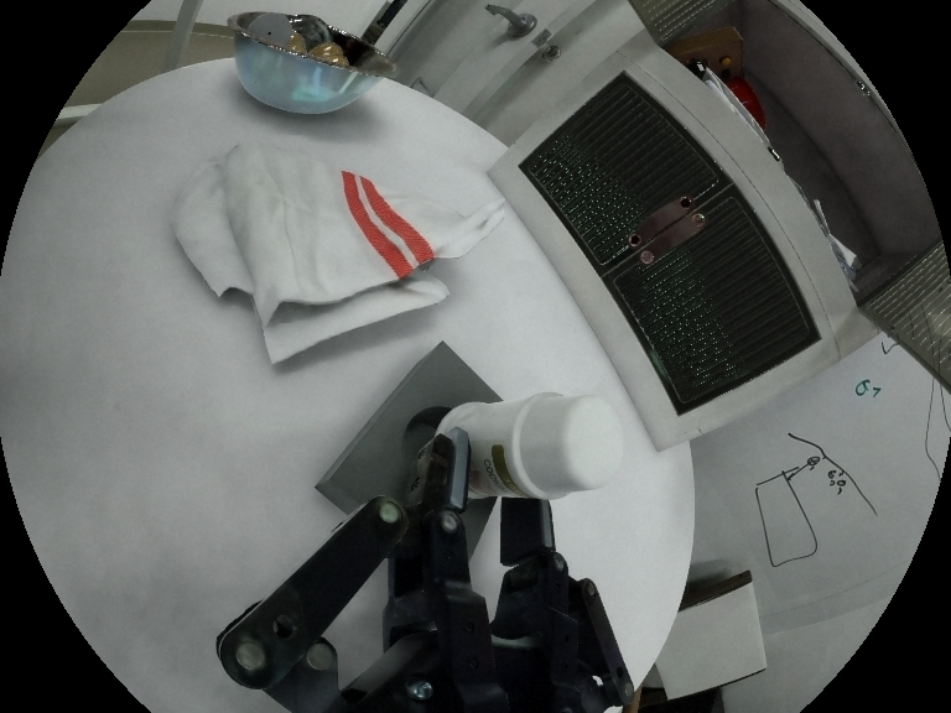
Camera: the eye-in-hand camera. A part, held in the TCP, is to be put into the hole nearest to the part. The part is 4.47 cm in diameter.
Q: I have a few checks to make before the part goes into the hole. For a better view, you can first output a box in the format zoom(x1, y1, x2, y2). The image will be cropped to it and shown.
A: zoom(350, 280, 680, 610)
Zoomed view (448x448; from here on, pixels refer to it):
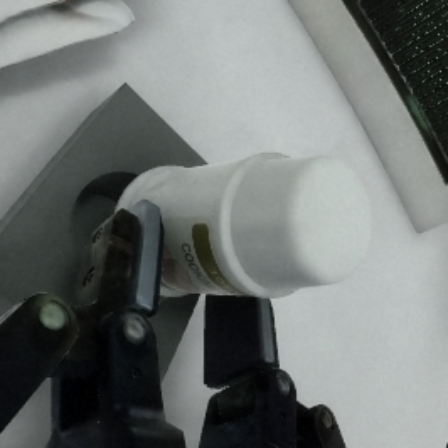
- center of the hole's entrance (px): [134, 237]
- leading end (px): [171, 231]
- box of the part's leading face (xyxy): [110, 167, 223, 296]
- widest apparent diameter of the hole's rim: 140 px
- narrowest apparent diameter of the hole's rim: 113 px
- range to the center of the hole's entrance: 15.7 cm
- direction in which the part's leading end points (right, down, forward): [-0.53, 0.27, 0.81]
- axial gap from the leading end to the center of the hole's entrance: 9.9 mm
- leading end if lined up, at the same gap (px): [151, 230]
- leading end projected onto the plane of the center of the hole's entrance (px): [153, 238]
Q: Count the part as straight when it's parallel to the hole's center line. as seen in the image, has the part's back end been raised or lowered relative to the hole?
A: it's been lowered.
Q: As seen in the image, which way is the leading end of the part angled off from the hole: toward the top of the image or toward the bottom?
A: top
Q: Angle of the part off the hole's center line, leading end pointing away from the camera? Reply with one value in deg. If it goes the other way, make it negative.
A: +11
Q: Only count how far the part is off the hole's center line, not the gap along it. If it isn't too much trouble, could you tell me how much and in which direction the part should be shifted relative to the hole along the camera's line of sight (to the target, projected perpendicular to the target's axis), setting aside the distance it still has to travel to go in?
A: 8.0 mm toward the camera
